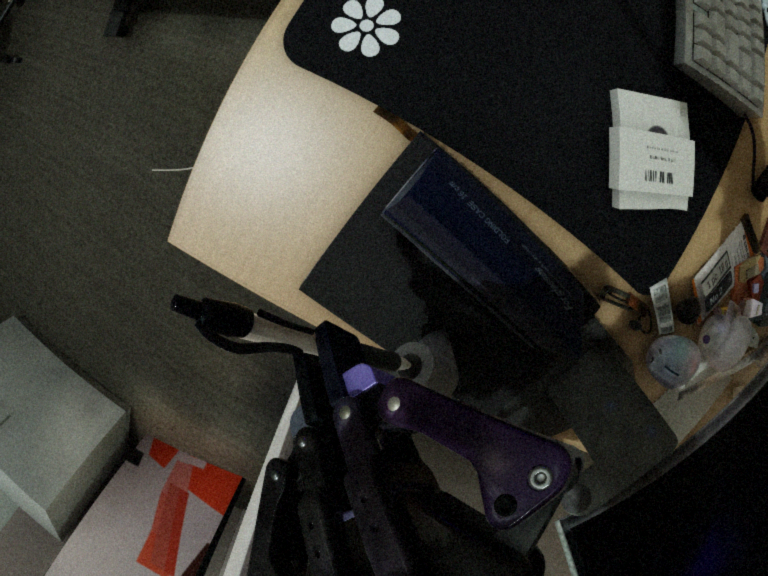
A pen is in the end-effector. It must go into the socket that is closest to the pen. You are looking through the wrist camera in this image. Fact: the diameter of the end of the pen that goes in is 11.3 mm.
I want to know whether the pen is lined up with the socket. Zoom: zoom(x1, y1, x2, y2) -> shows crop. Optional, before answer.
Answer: zoom(370, 320, 470, 420)
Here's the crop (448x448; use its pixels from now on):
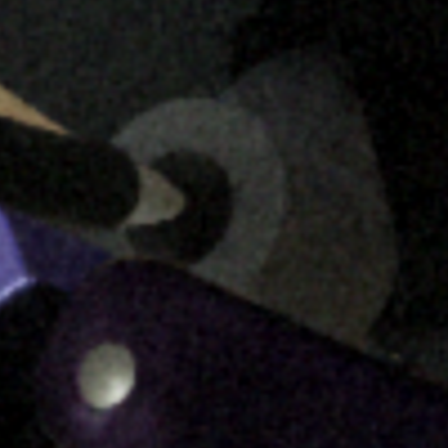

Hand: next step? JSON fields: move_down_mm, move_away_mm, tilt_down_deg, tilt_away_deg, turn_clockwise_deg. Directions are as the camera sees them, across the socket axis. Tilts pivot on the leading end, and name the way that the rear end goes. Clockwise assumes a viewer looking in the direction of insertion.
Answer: {"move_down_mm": 0.4, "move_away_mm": 0.4, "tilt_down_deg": -6, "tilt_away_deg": 4, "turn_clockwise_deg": 0}
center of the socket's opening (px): (177, 209)
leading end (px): (172, 203)
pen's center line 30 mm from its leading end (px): (47, 175)
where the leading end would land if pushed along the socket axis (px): (180, 207)
